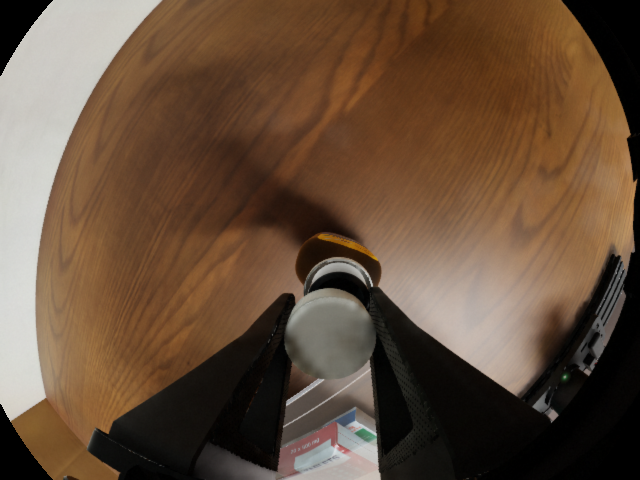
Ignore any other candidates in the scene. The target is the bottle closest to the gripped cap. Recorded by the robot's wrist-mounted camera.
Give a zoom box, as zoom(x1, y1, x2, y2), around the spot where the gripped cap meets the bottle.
zoom(230, 260, 380, 410)
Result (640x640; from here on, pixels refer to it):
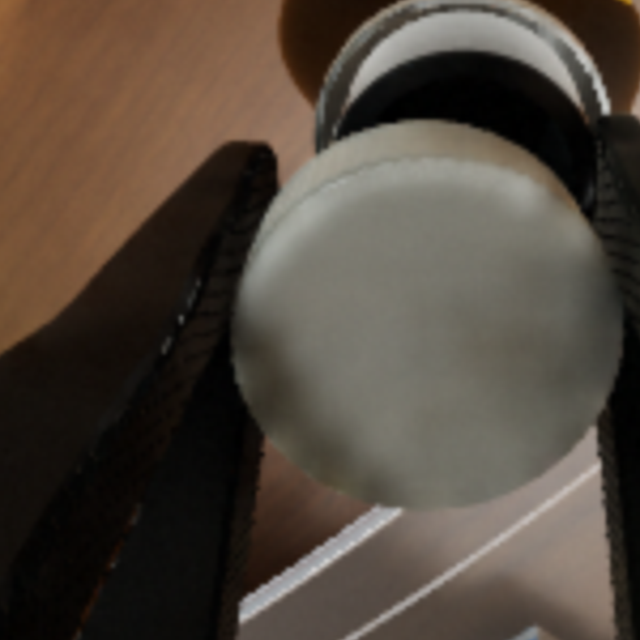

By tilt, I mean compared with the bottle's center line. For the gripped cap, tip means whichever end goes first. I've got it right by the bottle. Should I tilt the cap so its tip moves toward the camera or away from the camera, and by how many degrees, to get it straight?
Tip toward the camera, 8°

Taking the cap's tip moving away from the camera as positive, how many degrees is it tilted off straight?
8°

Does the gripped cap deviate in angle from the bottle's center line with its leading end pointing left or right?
Left

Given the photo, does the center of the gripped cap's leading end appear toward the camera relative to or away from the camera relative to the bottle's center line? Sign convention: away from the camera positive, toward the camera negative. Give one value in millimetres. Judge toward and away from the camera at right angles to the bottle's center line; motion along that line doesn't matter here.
8

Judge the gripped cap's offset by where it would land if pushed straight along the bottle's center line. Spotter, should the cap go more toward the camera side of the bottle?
Yes

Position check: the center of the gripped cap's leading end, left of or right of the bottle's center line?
Left

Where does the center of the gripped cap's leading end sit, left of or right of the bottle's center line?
Left
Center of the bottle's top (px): (462, 185)
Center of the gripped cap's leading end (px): (423, 291)
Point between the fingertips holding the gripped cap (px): (429, 179)
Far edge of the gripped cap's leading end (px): (416, 445)
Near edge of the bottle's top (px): (469, 48)
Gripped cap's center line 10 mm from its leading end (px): (427, 330)
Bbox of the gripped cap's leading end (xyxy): [248, 120, 597, 445]
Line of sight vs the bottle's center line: 20°
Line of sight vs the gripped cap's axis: 18°
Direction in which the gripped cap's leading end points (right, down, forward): [0.01, 0.04, 1.00]
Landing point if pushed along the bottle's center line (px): (425, 268)
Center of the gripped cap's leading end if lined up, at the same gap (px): (462, 204)
